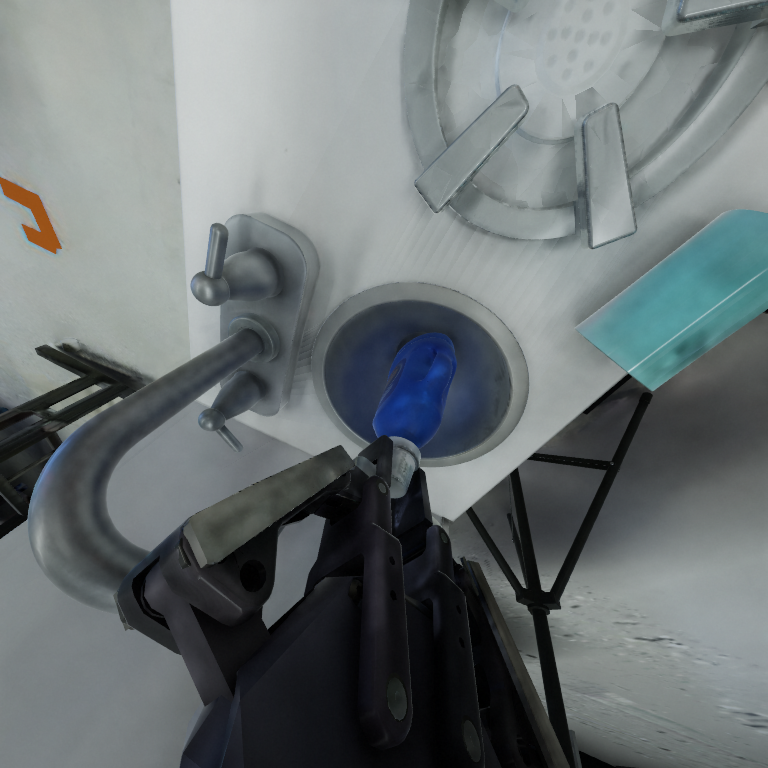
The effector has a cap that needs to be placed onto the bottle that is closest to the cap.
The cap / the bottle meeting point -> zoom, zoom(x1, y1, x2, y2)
zoom(340, 390, 440, 490)
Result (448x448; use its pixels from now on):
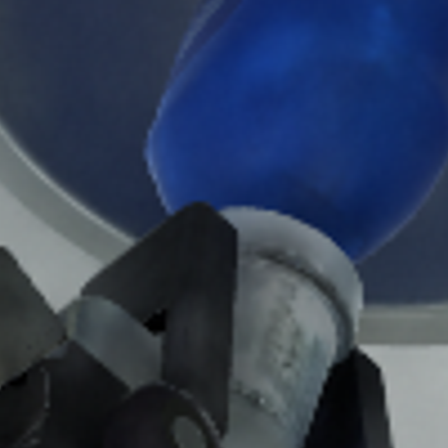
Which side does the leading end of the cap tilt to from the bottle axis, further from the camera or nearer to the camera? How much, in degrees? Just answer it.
nearer, 1.9 degrees
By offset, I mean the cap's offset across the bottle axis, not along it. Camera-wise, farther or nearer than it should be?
Nearer
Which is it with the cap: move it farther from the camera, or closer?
Move it farther from the camera, 2.9 mm.
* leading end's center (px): [265, 277]
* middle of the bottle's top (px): [283, 227]
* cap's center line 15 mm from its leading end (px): [236, 370]
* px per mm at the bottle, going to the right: 7.2
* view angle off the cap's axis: 49.8 degrees
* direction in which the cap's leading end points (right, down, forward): [0.28, -0.55, 0.79]
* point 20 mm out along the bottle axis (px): [255, 338]
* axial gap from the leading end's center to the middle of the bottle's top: 12.4 mm
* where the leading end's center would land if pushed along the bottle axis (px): [283, 211]
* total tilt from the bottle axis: 2.9 degrees
